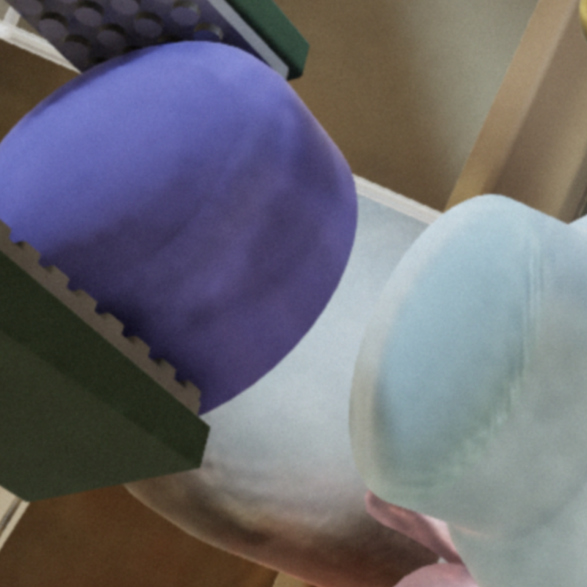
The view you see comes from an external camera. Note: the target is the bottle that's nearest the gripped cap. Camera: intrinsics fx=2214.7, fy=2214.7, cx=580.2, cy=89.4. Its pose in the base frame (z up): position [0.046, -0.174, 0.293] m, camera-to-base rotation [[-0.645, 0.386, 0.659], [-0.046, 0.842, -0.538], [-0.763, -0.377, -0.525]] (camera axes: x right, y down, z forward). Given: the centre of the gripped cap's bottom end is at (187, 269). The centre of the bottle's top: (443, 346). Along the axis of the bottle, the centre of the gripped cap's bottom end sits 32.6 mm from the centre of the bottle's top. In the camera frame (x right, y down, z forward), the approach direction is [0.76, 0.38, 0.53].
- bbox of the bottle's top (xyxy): [348, 193, 546, 506]
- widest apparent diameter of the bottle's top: 330 px
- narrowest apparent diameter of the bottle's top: 169 px
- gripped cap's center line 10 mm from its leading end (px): (139, 215)
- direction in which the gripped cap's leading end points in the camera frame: [0.39, 0.62, 0.68]
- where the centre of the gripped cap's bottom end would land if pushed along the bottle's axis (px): (425, 362)
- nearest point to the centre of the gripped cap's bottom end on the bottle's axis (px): (204, 251)
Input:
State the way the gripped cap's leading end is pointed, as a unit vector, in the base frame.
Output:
[0.44, 0.14, -0.89]
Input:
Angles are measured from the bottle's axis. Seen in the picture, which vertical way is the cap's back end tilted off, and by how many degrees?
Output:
Up, 20°
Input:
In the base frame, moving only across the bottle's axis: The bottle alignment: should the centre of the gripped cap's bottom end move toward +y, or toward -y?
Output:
-y
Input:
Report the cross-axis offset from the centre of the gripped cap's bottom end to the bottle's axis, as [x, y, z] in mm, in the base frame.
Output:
[-3.4, -0.9, 0.0]
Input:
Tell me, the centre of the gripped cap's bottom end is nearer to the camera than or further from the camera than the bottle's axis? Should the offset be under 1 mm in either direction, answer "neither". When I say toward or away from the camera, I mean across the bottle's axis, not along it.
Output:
further
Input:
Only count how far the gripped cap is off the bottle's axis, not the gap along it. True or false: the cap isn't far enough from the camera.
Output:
False
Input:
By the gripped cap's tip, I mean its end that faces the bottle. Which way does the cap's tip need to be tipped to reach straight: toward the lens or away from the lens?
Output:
Toward the lens, by 19°.
